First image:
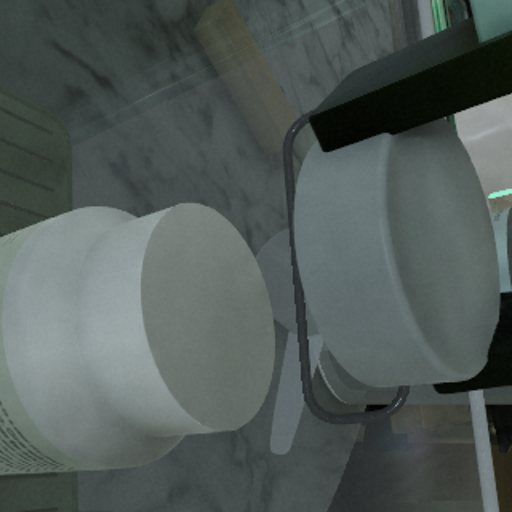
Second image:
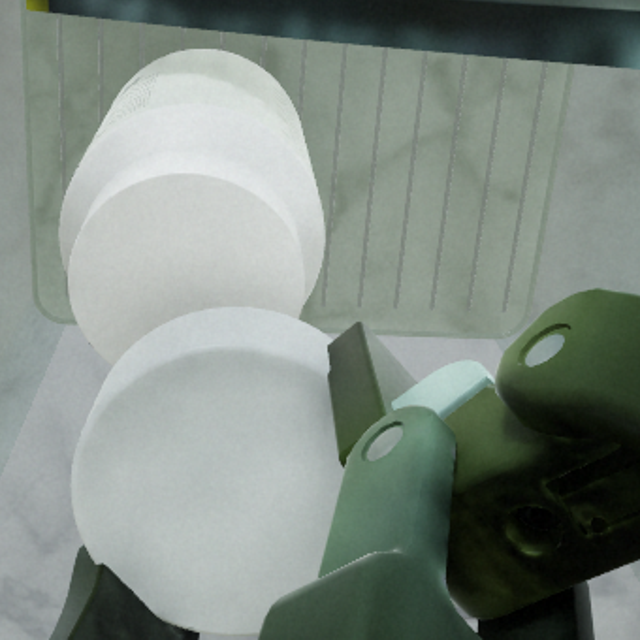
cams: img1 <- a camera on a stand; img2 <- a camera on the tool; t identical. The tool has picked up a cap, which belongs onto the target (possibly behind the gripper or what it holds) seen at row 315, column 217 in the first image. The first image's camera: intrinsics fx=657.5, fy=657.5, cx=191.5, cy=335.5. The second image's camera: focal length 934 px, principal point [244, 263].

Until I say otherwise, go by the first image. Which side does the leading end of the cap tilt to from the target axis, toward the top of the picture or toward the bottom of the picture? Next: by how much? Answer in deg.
0 degrees
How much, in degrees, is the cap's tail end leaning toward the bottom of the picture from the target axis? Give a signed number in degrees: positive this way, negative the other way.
0
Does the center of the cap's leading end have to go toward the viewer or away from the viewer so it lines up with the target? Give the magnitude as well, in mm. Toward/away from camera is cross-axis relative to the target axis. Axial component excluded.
toward, 19.6 mm
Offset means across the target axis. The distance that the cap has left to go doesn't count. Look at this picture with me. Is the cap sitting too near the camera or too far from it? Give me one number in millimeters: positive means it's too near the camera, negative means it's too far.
-19.6 mm
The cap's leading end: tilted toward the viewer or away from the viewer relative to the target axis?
away
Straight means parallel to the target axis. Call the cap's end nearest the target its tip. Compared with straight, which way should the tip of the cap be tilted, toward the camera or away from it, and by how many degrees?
Toward the camera, 7°
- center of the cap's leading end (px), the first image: [366, 259]
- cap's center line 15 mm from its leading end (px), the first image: [448, 240]
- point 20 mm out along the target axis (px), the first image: [320, 293]
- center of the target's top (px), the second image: [186, 287]
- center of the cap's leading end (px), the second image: [237, 447]
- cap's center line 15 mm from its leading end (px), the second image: [233, 496]
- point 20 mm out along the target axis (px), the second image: [180, 341]
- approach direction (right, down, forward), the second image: [-0.01, -0.38, 0.92]
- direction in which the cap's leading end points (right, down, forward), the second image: [0.03, -0.27, 0.96]
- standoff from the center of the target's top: 21.5 mm
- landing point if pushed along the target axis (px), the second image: [237, 380]
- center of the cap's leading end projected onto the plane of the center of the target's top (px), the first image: [264, 282]
